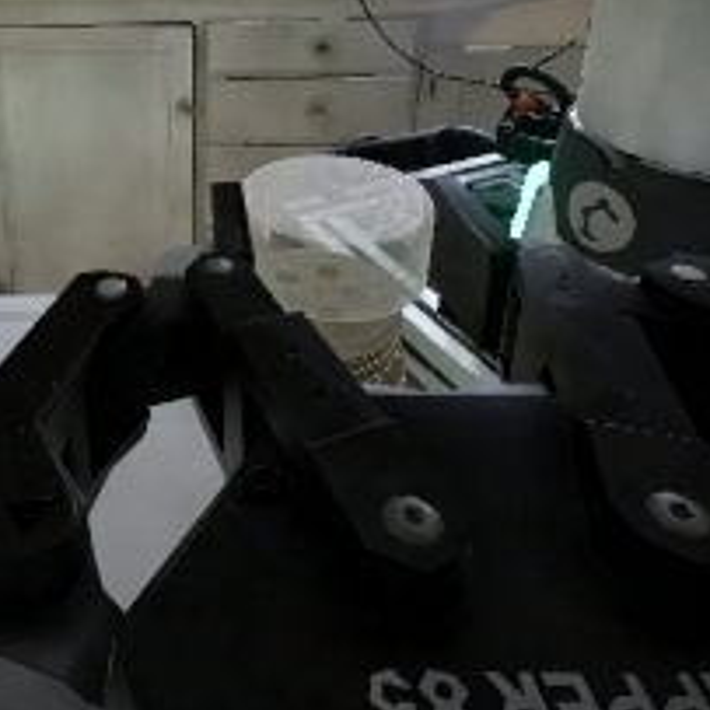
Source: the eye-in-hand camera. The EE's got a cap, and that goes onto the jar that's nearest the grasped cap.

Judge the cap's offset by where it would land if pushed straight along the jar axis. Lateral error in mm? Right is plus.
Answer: 2.3 mm
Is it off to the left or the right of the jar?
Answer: right
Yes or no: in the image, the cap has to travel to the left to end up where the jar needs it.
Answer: Yes
